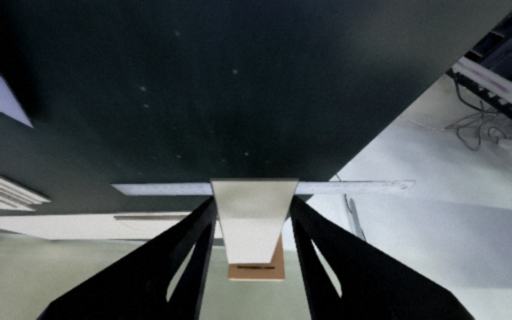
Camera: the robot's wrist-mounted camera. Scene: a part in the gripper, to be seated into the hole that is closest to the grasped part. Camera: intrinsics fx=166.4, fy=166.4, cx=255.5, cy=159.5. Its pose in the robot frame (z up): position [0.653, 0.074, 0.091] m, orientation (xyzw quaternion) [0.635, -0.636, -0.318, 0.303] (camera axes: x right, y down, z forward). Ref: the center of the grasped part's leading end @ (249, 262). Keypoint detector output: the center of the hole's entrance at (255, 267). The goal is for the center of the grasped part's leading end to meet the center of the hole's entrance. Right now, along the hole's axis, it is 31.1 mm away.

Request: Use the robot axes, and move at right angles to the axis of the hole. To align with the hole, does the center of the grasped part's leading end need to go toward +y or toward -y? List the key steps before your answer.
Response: Move to the right ≈ 7.5 mm, along [0.00, -1.00, -0.02]
Move toward the bottom of the picture ≈ 2.5 mm, along [0.00, -0.02, 1.00]
y: 7.5 × -1.0 + 2.5 × -0.02 = -7.6 mm
Answer: -y
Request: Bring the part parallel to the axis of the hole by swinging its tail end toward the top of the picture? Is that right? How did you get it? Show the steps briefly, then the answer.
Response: Leading end at (249, 262)
50 mm back along its center line: (250, 248)
If it were straight, that would be at (247, 256)
The difference has a component of 8.0 px toward the top of the picture
At about 1.1 px/mm, that's 8.0 / 1.1 = 7.3 mm
Its tail end leans asin(7.3 / 50) = 8° that way, so its leading end points toward the bottom of the picture
Answer: No
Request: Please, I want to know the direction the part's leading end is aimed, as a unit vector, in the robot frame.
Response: [-0.99, 0.05, 0.15]
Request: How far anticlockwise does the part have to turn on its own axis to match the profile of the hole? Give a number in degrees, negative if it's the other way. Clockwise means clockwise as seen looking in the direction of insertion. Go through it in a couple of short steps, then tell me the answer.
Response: Across its leading end, its midline runs from (228, 262) to (270, 262)
Matched to the hole, that would run from (228, 261) to (270, 263)
So it's rolled about 2° anticlockwise
Answer: -2
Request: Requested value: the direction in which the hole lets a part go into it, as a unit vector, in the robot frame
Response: [-1.00, 0.00, 0.00]
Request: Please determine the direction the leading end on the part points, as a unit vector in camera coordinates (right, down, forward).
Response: [-0.05, 0.72, 0.69]
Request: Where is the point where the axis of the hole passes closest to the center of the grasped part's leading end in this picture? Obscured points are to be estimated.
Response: (255, 264)
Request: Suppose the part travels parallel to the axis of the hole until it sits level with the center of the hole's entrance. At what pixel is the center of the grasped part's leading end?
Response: (250, 265)
